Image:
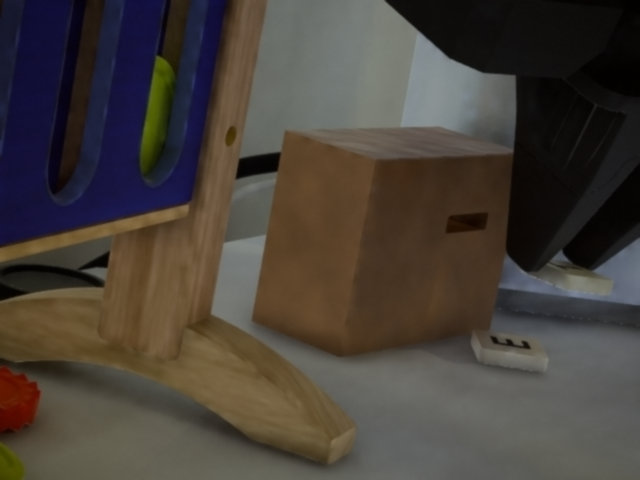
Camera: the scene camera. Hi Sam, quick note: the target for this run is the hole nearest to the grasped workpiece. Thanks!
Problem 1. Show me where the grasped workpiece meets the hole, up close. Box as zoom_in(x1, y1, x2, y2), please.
zoom_in(400, 120, 640, 360)
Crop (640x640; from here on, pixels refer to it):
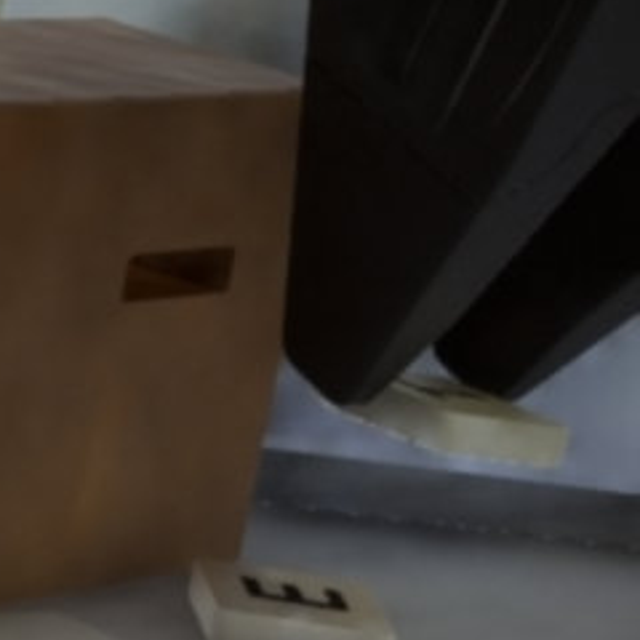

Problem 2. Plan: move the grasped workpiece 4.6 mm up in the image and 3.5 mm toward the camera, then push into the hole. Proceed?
No. Tilt the grasped workpiece's tail end 2° up in the image and 12° away from the camera, pivoting on its leading end. Twist it 6° counterclockwise, as seen from its tail end. Then make that move, and push it straight in.

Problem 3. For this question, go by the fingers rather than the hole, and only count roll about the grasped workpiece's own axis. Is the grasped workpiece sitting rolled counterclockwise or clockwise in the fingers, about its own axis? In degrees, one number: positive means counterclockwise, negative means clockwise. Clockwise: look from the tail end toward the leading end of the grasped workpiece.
-7
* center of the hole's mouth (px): (179, 274)
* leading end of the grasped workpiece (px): (375, 387)
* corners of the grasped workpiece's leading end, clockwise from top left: (318, 357), (442, 375), (430, 416), (305, 399)
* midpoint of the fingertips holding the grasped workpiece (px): (390, 388)
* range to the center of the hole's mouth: 51.0 cm
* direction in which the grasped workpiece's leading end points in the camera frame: [-0.61, -0.27, 0.74]
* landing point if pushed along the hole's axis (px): (181, 320)
